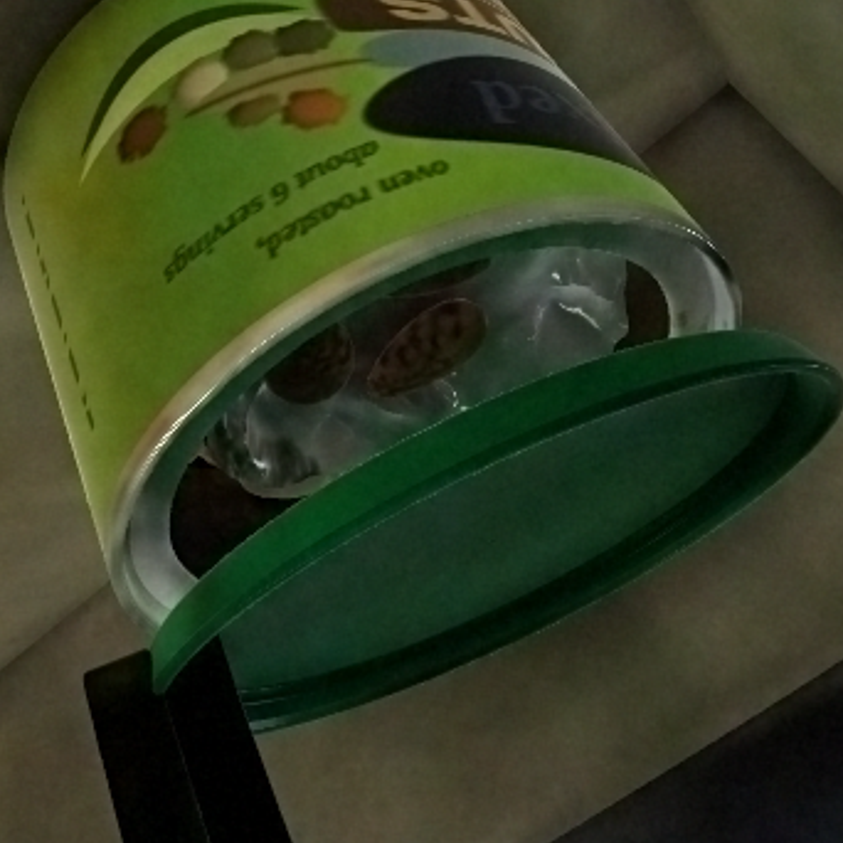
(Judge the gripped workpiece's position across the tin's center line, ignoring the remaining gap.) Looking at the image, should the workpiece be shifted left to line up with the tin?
Yes
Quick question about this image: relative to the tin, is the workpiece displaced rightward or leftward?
It's displaced rightward.
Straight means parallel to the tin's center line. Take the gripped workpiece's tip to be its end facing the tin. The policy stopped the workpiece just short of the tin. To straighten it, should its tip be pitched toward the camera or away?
Its tip should be pitched away from the camera.
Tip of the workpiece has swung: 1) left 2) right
2
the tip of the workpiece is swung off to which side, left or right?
right
